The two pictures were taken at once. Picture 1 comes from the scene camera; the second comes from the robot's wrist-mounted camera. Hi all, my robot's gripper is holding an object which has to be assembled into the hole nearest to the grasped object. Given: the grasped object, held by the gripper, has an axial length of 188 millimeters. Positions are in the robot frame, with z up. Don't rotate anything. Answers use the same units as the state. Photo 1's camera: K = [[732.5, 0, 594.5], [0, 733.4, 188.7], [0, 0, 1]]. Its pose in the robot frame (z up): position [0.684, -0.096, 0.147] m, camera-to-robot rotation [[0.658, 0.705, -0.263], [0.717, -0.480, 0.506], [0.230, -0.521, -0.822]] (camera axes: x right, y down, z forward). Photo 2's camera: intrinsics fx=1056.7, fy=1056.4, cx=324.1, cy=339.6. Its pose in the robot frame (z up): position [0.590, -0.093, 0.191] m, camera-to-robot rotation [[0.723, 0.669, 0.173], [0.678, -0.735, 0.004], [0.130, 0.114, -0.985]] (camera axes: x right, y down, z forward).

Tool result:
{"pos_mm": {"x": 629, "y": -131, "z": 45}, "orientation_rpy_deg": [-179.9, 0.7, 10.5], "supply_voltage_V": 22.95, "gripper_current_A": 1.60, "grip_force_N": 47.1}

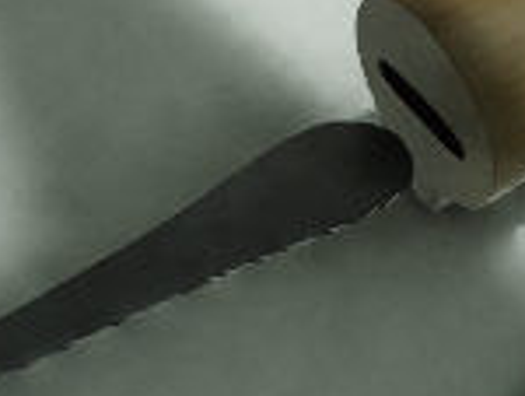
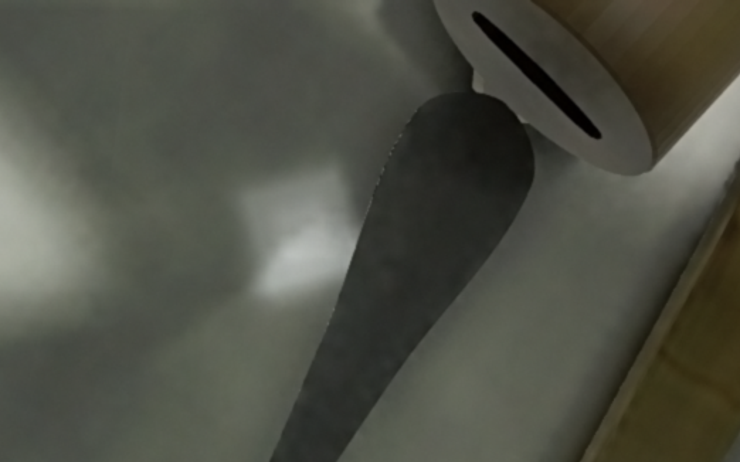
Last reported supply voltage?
22.95 V
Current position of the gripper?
{"x": 629, "y": -131, "z": 45}
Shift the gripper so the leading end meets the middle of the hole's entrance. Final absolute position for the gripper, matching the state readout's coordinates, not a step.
{"x": 630, "y": -126, "z": 52}
